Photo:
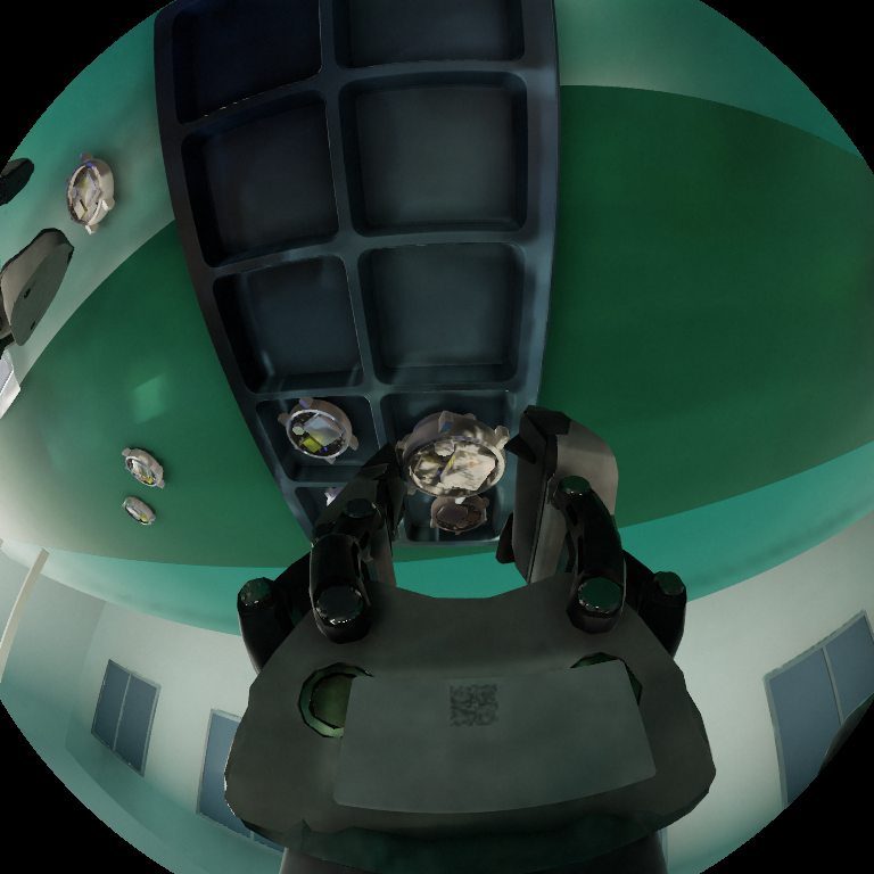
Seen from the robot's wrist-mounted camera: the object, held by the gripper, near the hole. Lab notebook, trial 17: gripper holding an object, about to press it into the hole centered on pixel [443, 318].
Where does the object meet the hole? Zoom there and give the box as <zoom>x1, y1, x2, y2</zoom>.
<zoom>220, 210, 620, 610</zoom>
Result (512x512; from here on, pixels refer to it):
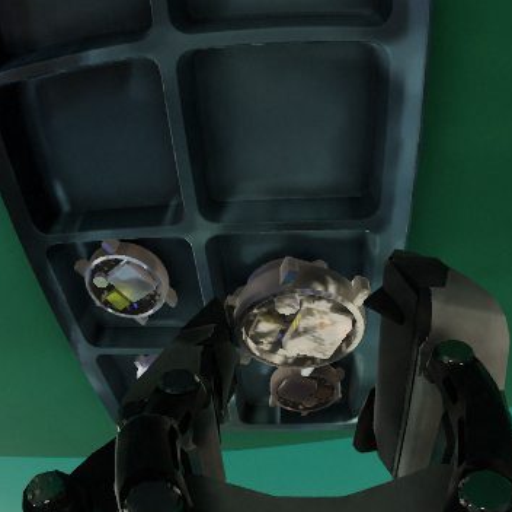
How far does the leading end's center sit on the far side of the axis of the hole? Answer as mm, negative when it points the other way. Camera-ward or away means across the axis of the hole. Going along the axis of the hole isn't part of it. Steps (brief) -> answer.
Leading end at (298, 307), hole at (286, 138)
Gap along the axis ≈ 38.9 mm
Pushed straight in, it lands at (296, 231)
Its miss has a component of 92.8 px away from the camera
Scale that way ≈ 2.6 px/mm
Offset = 92.8 / 2.6 = 35.7 mm
So: 35.7
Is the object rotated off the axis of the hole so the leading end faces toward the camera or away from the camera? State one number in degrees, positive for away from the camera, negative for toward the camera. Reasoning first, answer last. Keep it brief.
Leading end at (298, 307)
10 mm back along its center line: (300, 334)
If it were straight, that would be at (299, 332)
The difference has a component of 2.0 px away from the camera
At about 2.47 px/mm, that's 2.0 / 2.47 = 0.8 mm
Its rear end leans asin(0.8 / 10) = 5° that way, so its leading end points toward the camera
So: -5
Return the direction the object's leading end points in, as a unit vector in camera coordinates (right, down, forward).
[0.00, -0.72, 0.69]
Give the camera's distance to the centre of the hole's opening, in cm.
14.4 cm
